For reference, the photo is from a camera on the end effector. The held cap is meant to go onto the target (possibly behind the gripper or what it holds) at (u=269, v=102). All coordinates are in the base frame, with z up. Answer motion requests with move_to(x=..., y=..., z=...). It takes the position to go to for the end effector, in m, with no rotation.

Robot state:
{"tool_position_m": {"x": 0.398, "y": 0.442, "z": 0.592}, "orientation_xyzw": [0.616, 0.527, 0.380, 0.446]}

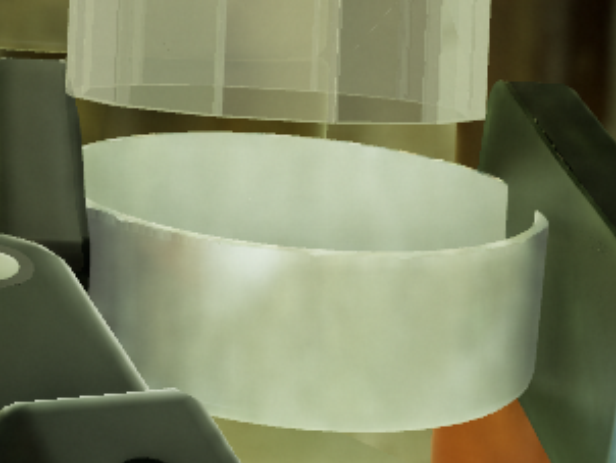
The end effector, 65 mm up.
move_to(x=0.398, y=0.442, z=0.657)
